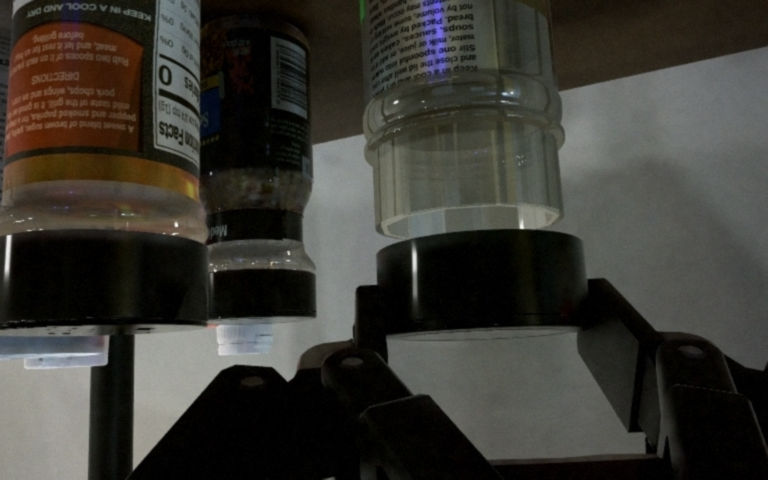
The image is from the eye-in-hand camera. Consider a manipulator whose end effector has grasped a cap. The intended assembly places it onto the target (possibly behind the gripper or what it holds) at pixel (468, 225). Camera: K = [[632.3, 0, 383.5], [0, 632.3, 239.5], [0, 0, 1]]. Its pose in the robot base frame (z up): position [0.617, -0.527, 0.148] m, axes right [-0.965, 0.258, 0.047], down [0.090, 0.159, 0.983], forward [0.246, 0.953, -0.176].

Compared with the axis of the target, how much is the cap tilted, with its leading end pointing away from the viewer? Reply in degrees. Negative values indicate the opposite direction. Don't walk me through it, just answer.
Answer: 2
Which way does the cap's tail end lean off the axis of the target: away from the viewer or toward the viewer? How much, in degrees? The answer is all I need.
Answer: Toward, 2°
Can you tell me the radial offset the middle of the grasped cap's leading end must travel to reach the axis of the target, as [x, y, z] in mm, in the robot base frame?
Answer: [2.2, 2.0, 0.0]
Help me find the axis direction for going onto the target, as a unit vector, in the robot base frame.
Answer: [0.00, 0.00, -1.00]
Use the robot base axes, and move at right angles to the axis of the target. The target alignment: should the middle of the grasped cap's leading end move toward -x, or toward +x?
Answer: +x
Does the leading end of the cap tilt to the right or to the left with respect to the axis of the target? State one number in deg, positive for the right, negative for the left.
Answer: 0
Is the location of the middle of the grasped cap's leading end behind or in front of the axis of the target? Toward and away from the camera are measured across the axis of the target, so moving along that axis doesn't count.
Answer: In front
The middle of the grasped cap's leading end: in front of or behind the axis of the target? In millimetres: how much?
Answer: In front, 2 mm
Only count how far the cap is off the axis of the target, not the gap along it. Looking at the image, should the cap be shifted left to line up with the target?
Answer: Yes
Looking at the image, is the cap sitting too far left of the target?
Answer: No
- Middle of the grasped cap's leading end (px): (477, 251)
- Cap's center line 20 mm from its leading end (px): (482, 326)
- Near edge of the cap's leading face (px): (476, 229)
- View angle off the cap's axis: 80°
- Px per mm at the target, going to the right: 3.7
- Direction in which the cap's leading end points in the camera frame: [-0.03, -0.98, 0.21]
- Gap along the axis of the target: 8 mm
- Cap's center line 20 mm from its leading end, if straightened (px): (483, 326)
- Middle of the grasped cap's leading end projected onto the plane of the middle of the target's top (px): (475, 223)
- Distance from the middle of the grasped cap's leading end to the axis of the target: 3 mm
